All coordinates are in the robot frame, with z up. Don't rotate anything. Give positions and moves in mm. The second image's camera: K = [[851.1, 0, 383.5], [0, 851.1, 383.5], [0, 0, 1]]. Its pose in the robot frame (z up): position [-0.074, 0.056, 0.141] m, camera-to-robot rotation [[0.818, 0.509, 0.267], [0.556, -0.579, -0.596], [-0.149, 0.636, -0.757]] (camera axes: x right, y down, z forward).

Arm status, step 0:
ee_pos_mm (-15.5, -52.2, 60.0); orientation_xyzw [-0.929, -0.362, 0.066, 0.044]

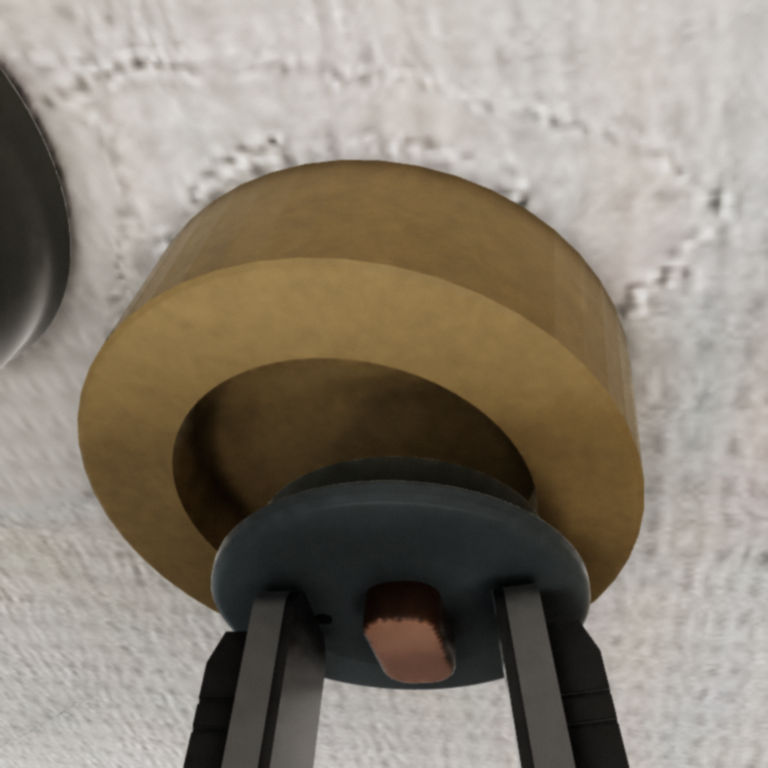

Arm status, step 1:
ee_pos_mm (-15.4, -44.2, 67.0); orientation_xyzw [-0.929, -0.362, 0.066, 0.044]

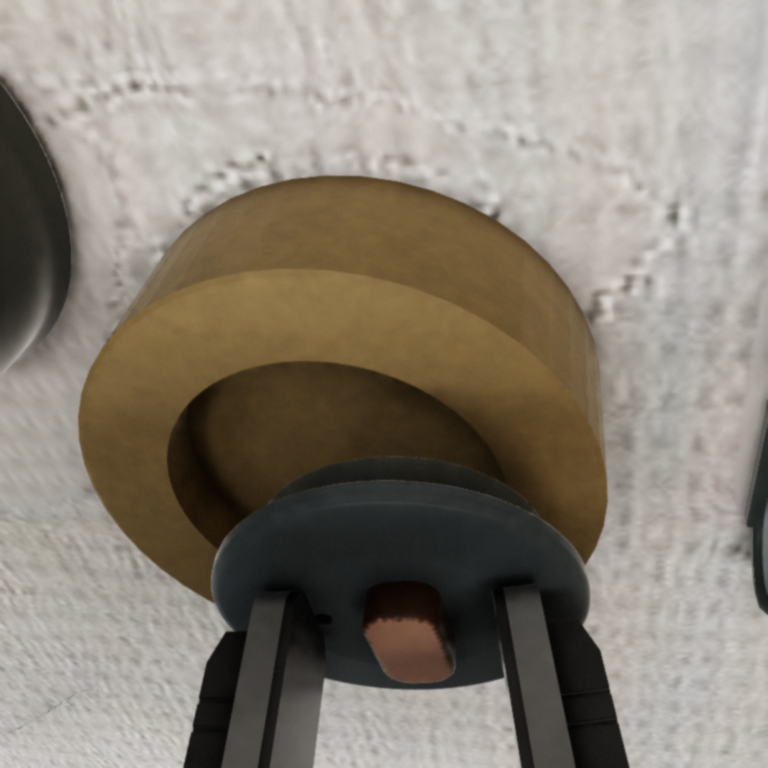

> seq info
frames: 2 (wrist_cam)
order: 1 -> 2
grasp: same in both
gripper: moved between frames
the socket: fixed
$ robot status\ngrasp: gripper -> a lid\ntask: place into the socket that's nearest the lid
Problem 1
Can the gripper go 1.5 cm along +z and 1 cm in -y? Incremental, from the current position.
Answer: (0.0, -10.0, 15.0)
